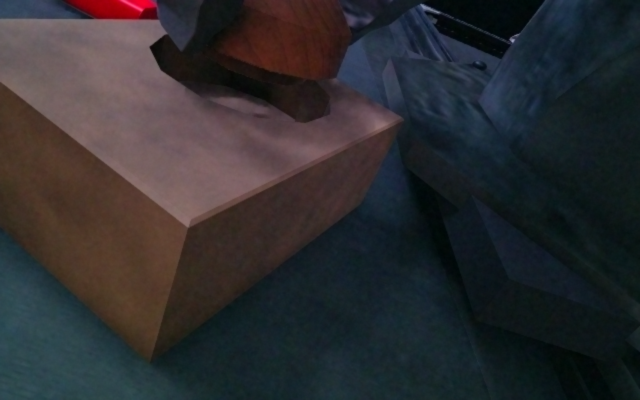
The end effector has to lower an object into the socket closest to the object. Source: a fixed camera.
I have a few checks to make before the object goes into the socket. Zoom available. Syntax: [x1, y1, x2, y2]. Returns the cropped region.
[90, 0, 420, 330]
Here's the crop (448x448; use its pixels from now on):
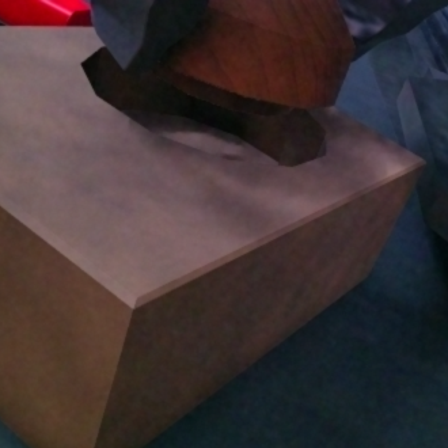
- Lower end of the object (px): (218, 84)
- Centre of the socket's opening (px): (212, 100)
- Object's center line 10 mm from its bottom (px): (234, 32)
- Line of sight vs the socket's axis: 70.0 degrees
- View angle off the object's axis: 75.5 degrees
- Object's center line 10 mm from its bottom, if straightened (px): (234, 33)
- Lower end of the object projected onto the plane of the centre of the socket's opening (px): (213, 102)

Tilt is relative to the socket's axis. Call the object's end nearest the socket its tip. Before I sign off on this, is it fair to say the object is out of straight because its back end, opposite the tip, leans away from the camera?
Yes

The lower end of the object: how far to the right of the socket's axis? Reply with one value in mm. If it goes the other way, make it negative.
0.2
